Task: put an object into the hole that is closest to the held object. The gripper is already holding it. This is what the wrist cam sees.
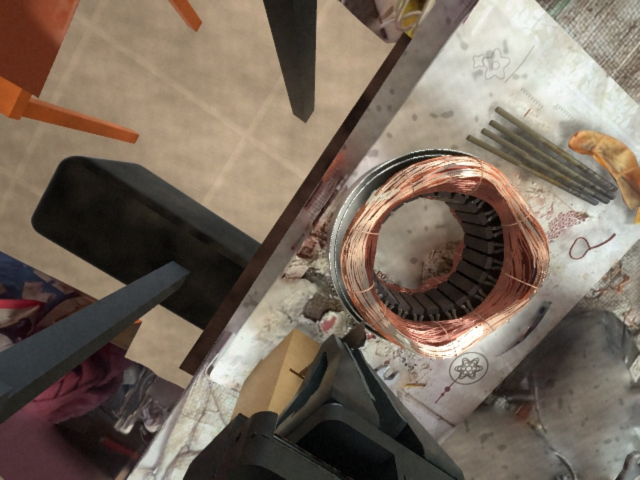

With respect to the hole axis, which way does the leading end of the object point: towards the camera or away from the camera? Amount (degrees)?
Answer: 1 degree away
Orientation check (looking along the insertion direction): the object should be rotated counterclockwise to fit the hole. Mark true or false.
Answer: False
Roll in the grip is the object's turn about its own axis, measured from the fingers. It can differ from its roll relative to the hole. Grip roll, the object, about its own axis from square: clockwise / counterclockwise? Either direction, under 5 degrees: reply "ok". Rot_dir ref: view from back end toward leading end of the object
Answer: Counterclockwise
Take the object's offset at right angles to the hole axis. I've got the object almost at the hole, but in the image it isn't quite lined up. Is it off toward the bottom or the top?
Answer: bottom
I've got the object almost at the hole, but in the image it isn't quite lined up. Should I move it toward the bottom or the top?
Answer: top
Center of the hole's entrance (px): x=297, y=374
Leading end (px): x=306, y=376
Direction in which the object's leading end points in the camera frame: [-0.58, 0.69, 0.42]
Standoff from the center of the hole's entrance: 5.7 mm
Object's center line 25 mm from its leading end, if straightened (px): x=328, y=357
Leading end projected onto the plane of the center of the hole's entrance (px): x=301, y=380
